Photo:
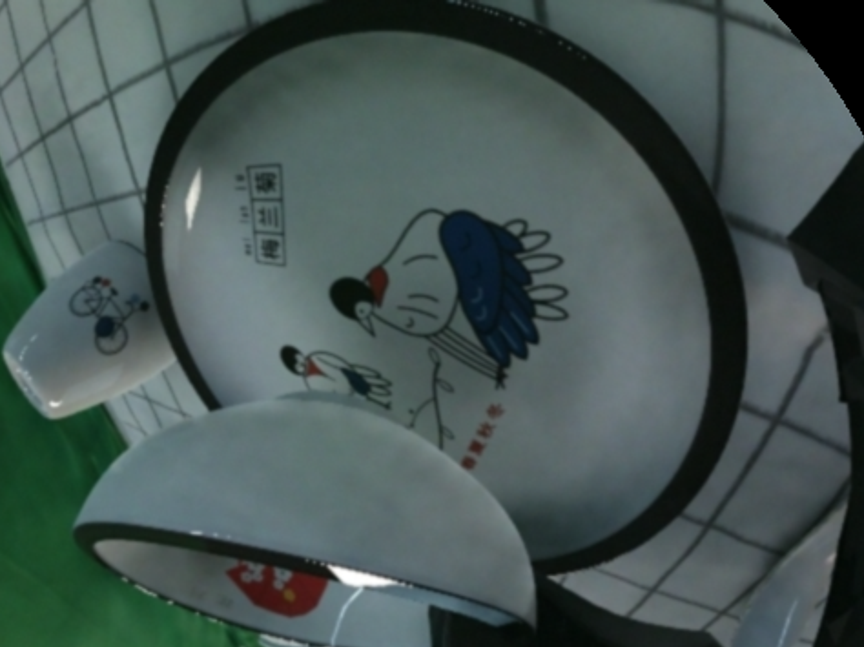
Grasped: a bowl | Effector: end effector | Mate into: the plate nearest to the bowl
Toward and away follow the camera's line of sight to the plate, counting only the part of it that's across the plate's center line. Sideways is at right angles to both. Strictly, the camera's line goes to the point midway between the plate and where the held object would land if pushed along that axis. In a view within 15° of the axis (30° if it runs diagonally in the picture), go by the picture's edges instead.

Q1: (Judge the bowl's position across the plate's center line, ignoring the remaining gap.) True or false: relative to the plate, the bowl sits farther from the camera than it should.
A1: True
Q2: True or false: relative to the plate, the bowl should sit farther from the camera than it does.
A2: False
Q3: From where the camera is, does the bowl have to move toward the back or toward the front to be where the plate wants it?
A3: front
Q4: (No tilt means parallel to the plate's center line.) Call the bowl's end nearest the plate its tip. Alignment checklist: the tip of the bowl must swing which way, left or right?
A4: right
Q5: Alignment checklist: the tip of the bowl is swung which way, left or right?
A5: left
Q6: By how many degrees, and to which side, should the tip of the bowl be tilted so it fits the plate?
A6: 22° to the right
